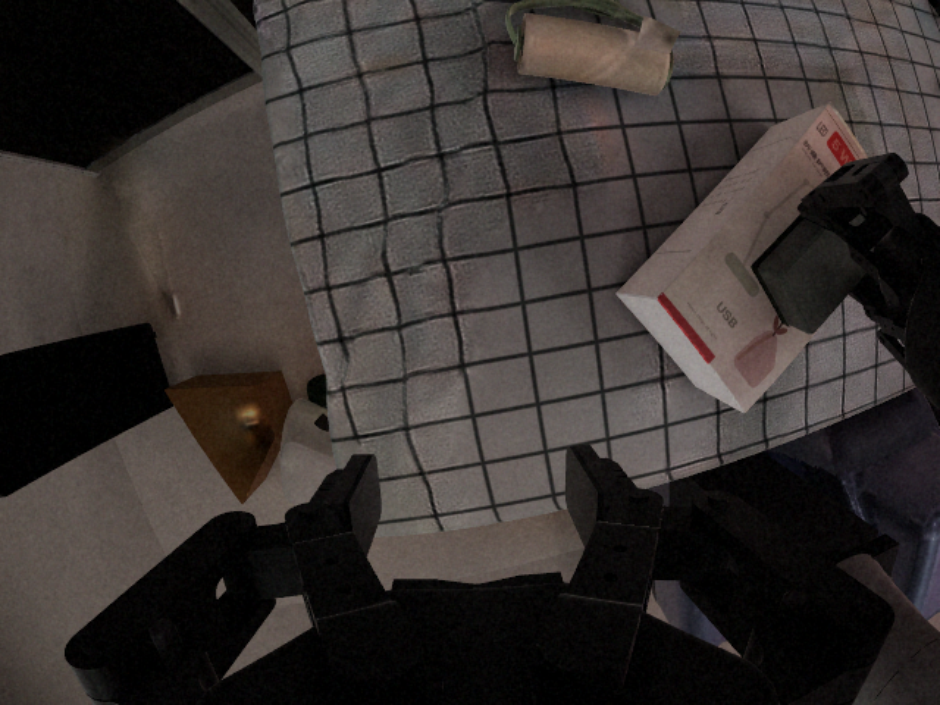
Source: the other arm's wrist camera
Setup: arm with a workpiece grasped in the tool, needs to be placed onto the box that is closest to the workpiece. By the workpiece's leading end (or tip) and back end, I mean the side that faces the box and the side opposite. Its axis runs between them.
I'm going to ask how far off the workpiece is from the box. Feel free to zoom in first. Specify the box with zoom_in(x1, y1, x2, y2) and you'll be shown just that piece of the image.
zoom_in(400, 40, 940, 580)
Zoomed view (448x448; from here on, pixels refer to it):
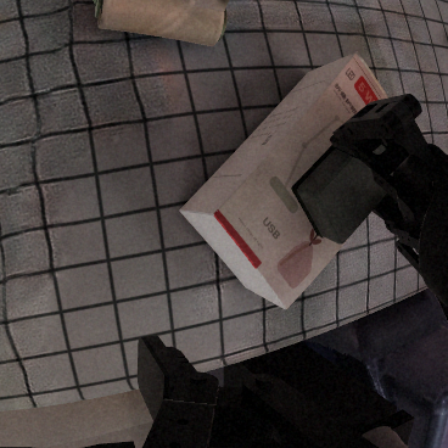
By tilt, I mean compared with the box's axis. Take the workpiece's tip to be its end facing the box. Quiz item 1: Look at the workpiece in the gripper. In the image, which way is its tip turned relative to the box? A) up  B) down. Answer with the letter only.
A
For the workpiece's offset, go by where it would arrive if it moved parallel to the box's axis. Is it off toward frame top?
Yes
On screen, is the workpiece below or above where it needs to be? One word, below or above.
above
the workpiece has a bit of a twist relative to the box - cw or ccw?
cw
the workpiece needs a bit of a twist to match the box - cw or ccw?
ccw
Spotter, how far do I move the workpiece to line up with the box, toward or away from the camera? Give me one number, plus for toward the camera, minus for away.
+9 mm
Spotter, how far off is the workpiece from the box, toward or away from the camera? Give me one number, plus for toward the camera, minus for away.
-9 mm
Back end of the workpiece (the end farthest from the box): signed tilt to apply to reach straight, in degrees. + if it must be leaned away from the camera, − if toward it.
-2°
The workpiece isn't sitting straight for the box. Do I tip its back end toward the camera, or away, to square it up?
Toward
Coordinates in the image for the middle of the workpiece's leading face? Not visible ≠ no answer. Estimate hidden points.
(347, 166)
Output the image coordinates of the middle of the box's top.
(333, 172)
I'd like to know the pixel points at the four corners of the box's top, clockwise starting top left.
(357, 49), (415, 143), (287, 312), (210, 216)
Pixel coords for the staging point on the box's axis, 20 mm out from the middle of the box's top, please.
(350, 172)
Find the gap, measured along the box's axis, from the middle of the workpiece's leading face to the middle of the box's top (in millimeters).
8 mm
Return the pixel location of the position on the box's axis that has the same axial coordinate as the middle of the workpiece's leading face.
(339, 172)
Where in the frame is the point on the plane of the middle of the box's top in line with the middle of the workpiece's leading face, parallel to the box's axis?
(341, 166)
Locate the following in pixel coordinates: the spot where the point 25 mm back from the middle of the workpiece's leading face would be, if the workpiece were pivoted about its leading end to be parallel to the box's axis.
(368, 165)
